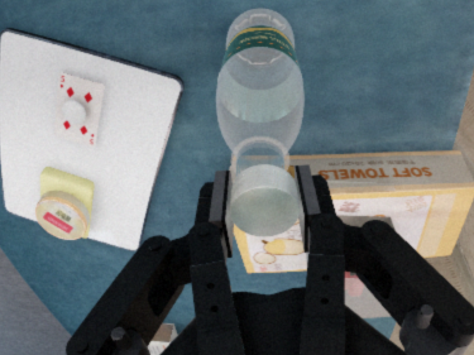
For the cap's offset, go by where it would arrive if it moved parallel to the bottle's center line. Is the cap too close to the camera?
Yes.

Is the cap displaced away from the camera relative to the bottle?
No

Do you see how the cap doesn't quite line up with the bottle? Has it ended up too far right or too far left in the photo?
It's ended up too far right.
